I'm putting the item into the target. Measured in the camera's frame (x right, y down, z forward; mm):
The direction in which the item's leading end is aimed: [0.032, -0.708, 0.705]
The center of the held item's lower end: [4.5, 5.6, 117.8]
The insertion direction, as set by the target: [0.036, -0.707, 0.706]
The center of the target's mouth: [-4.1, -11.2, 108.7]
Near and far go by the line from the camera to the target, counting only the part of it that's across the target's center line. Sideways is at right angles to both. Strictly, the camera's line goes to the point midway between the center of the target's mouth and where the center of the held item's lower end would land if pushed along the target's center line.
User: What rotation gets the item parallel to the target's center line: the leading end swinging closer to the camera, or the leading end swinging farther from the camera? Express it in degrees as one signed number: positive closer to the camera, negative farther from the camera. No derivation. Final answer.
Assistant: -0.1
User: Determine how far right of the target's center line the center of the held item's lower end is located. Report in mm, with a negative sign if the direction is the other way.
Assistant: 9.4
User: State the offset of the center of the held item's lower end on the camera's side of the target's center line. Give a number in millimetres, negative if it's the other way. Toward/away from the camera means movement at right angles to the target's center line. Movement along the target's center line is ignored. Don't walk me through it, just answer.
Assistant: -18.0
